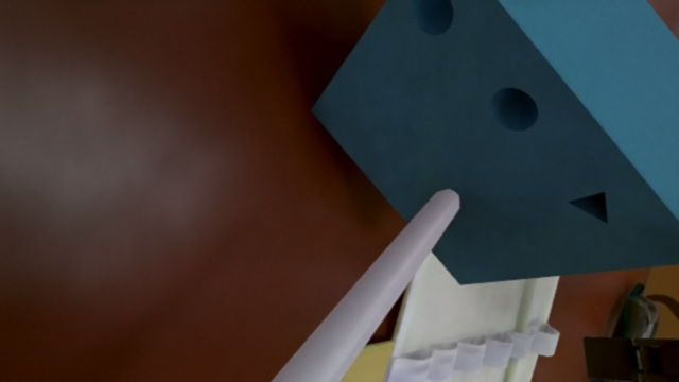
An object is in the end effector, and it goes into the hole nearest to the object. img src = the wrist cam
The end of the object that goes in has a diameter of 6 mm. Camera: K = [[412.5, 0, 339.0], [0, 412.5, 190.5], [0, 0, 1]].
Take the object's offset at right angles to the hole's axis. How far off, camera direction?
2.5 mm too far from the camera.
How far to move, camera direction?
2.5 mm toward the camera.
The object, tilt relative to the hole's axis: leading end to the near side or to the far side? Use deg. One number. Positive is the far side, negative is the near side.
-5
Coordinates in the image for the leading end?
(452, 195)
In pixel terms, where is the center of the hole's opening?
(513, 109)
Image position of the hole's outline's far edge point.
(500, 124)
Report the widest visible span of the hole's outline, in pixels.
50 px
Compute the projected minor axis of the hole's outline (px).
40 px
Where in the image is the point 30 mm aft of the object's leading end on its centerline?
(334, 345)
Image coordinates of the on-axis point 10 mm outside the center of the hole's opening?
(485, 139)
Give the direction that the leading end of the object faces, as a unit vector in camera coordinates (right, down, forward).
[0.63, -0.67, 0.38]
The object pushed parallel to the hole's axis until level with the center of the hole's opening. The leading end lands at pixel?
(515, 125)
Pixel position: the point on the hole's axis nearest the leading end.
(448, 179)
